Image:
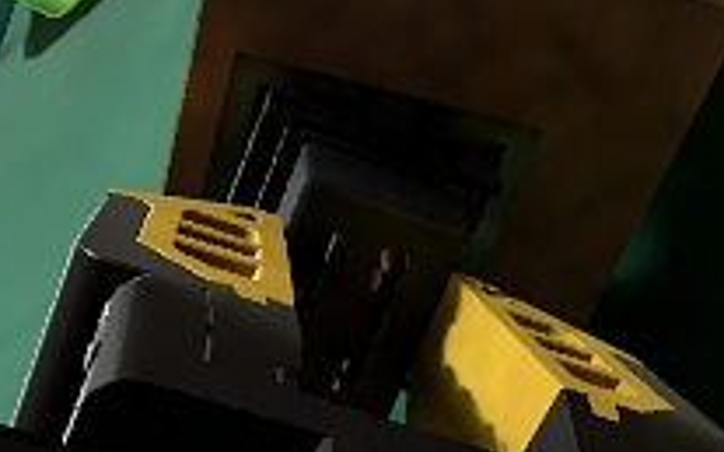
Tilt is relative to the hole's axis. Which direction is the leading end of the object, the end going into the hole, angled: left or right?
left

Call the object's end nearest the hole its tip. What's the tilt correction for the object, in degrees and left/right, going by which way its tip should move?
5° right

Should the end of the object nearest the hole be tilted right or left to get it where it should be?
right

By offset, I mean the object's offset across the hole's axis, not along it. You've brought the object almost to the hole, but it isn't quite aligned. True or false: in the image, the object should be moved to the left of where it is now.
False

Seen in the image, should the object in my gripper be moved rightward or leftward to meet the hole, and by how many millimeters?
Rightward, 1.5 mm

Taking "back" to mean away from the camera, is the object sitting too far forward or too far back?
too far forward

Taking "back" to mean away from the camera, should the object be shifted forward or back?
back

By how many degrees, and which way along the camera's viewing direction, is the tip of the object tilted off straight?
19° away from the camera

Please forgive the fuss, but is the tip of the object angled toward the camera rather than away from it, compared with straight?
No

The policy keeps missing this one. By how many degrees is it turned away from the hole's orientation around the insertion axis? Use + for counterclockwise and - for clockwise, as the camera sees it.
-7°

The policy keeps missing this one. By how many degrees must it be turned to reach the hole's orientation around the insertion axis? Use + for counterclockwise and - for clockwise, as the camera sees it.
7°
